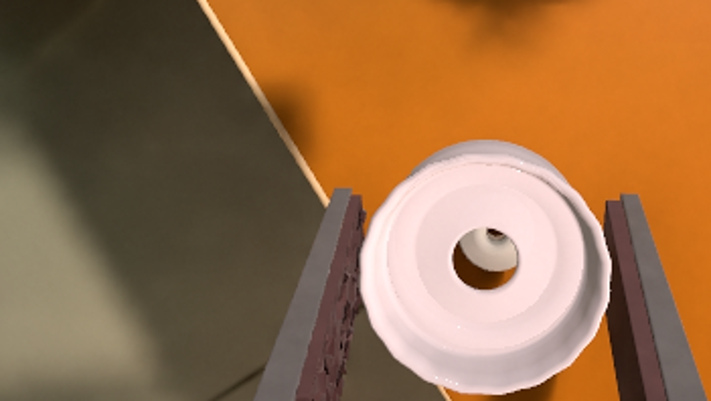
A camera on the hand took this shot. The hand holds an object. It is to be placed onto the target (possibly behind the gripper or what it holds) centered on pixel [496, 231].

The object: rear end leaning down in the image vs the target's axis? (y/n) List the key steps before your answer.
Leading end at (485, 235)
20 mm back along its center line: (484, 271)
If it were straight, that would be at (484, 248)
The difference has a component of 23.4 px down in the image
At about 5.36 px/mm, that's 23.4 / 5.36 = 4.4 mm
Its rear end leans asin(4.4 / 20) = 13° that way, so its leading end points up in the image
Final answer: yes
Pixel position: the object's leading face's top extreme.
(485, 139)
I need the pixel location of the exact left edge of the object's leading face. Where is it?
(387, 234)
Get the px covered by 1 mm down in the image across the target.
4.6
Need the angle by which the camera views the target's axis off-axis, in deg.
7 degrees
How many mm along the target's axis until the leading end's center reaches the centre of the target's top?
Unclear when looking along the axis: probably 0 to 21 mm. A look from the side would settle it.
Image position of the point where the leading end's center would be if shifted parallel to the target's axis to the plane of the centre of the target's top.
(485, 232)
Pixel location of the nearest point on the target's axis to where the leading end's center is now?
(496, 234)
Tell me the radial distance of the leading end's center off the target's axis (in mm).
2.3 mm
